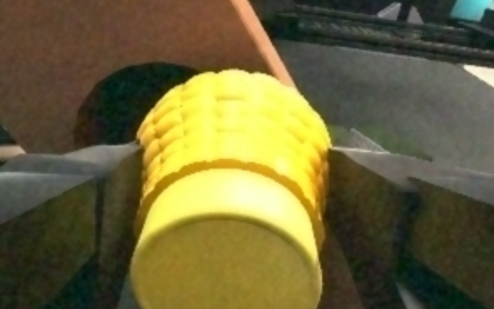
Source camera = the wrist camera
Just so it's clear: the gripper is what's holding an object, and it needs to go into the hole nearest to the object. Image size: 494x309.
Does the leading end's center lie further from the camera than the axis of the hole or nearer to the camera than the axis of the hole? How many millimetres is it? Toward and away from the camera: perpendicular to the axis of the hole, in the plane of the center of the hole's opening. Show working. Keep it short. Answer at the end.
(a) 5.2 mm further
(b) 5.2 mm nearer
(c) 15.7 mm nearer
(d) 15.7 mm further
Leading end at [233, 153], hole at [163, 149]
Gap along the axis ≈ 5.2 mm
Pushed straight in, it lands at [233, 142]
Its miss has a component of 20.4 px nearer to the camera
Scale that way ≈ 3.94 px/mm
Offset = 20.4 / 3.94 = 5.2 mm
So: b
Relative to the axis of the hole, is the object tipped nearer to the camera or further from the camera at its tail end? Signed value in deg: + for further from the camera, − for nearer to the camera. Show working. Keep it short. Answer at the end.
Leading end at [233, 153]
30 mm back along its center line: [227, 255]
If it were straight, that would be at [230, 253]
The difference has a component of 3.0 px further from the camera
At about 5.4 px/mm, that's 3.0 / 5.4 = 0.6 mm
Its tail end leans asin(0.6 / 30) = 1° that way, so its leading end points nearer to the camera
So: 1
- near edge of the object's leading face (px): [253, 68]
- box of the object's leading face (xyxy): [144, 69, 325, 225]
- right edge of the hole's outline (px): [252, 166]
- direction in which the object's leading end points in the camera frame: [0.06, -0.40, 0.91]
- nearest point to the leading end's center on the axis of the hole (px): [159, 161]
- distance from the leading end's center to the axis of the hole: 16.0 mm
